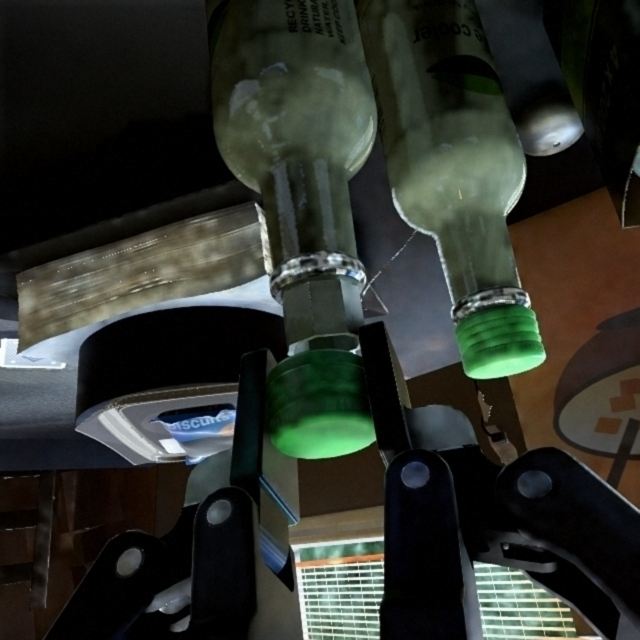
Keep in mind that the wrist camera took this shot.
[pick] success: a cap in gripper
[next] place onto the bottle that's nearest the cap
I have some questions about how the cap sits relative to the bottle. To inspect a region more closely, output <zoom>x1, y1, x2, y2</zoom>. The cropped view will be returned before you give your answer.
<zoom>230, 320, 430, 520</zoom>
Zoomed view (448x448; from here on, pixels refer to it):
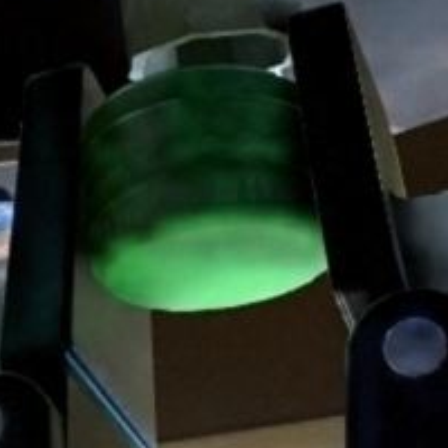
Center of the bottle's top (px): (217, 60)
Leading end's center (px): (198, 117)
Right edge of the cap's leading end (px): (316, 101)
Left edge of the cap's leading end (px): (80, 134)
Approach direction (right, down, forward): [-0.13, -0.93, 0.35]
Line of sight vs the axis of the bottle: 72.3 degrees
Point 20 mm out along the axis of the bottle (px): (242, 238)
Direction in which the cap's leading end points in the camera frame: [-0.12, -0.83, 0.54]
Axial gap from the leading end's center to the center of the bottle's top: 7.1 mm
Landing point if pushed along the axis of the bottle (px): (190, 55)
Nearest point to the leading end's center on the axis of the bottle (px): (226, 121)

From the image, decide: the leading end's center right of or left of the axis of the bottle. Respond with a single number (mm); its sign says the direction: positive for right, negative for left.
-2.9

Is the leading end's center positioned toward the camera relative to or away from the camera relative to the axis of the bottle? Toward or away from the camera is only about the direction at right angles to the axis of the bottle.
Toward

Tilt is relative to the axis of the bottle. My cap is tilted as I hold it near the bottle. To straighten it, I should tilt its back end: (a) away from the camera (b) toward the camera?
a

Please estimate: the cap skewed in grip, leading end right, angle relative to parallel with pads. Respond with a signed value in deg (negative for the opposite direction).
0.3
